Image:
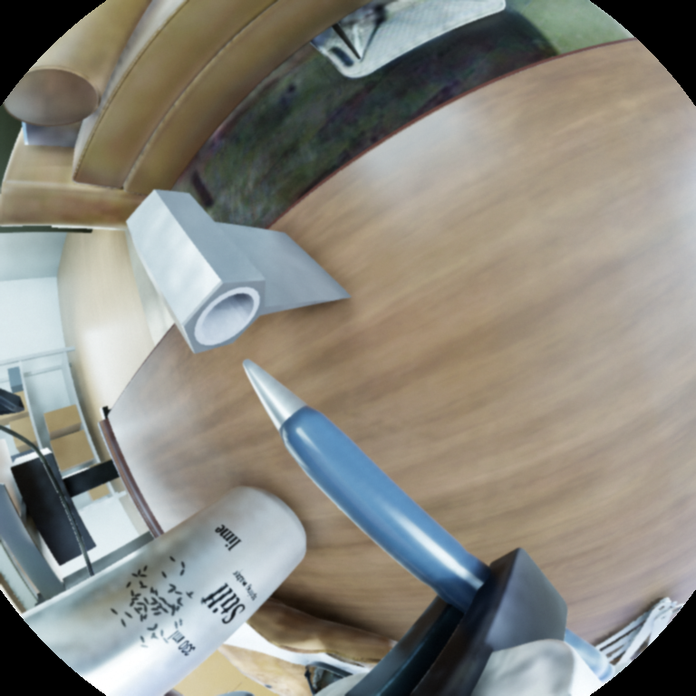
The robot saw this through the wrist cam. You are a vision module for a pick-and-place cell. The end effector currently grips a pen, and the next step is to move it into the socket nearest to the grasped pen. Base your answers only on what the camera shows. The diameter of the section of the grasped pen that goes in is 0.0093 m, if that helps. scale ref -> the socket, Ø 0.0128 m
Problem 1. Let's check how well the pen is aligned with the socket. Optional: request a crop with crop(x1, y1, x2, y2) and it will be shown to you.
crop(140, 280, 370, 510)
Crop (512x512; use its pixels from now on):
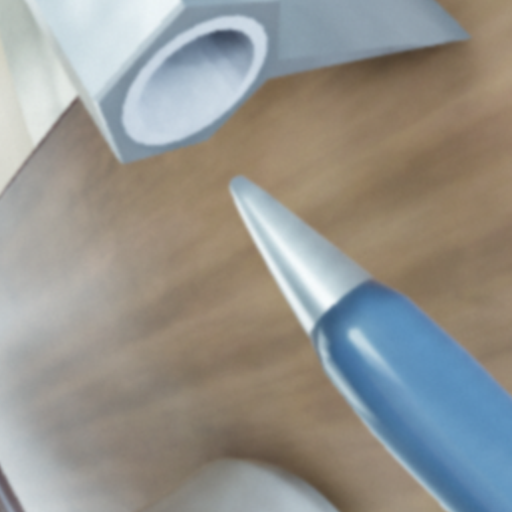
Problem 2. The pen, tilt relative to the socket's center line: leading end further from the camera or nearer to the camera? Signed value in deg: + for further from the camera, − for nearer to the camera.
4
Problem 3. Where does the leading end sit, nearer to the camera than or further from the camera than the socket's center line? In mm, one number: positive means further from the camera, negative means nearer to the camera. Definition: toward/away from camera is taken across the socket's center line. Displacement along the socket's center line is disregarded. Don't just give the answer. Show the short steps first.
Leading end at (233, 178), socket at (197, 83)
Gap along the axis ≈ 9.4 mm
Pushed straight in, it lands at (177, 103)
Its miss has a component of 3.7 px further from the camera
Scale that way ≈ 5.55 px/mm
Offset = 3.7 / 5.55 = 0.7 mm
Final answer: 0.7
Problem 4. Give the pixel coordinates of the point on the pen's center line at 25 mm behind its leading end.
(429, 401)
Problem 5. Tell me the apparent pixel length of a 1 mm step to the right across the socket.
10.8
